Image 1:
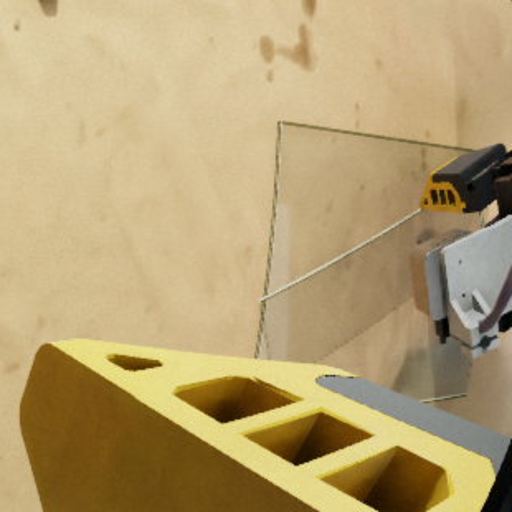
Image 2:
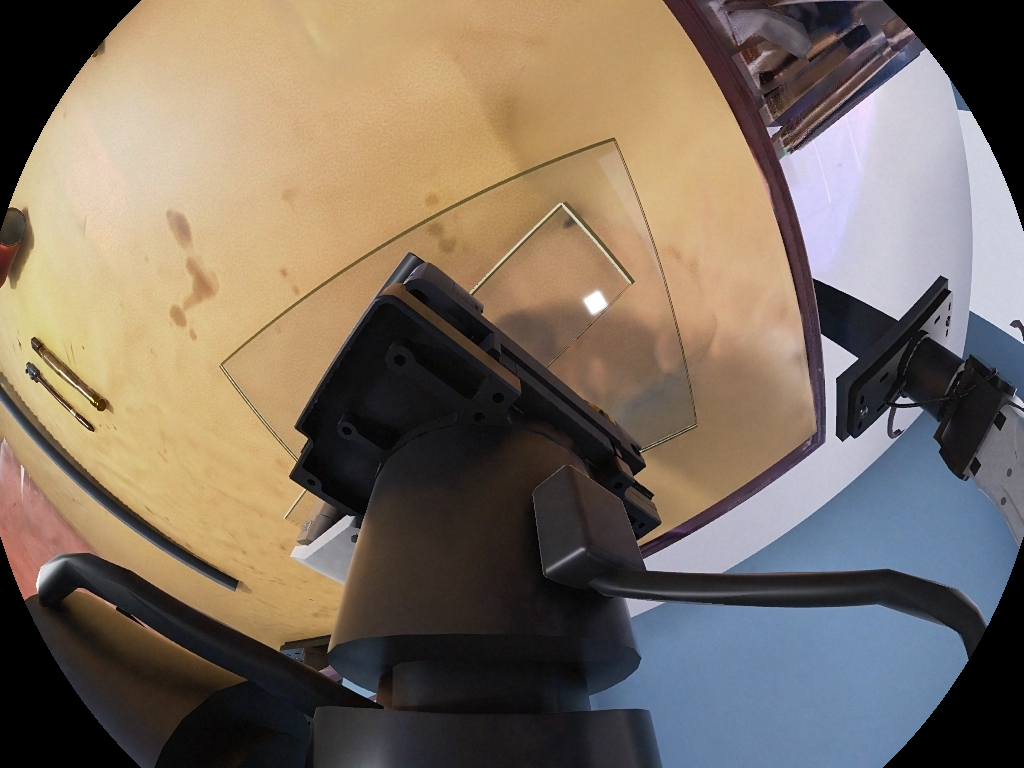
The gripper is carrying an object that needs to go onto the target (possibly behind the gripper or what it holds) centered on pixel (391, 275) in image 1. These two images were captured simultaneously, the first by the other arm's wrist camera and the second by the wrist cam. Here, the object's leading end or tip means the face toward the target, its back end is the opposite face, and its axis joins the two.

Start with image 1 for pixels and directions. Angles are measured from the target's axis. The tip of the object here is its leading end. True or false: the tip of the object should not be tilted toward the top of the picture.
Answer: False
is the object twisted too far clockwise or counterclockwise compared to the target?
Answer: counterclockwise
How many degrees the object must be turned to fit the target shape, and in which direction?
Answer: 20° clockwise
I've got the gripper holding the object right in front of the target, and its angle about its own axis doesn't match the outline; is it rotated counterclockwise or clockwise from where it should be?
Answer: It's rotated 20° counterclockwise from where it should be.
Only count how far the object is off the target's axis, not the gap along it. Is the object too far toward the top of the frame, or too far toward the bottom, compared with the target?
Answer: Too far toward the top
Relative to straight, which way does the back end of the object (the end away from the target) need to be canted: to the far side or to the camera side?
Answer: Camera side
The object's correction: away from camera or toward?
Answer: Away from the camera.
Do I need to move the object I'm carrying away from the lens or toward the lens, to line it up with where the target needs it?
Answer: I need to move it away from the lens.
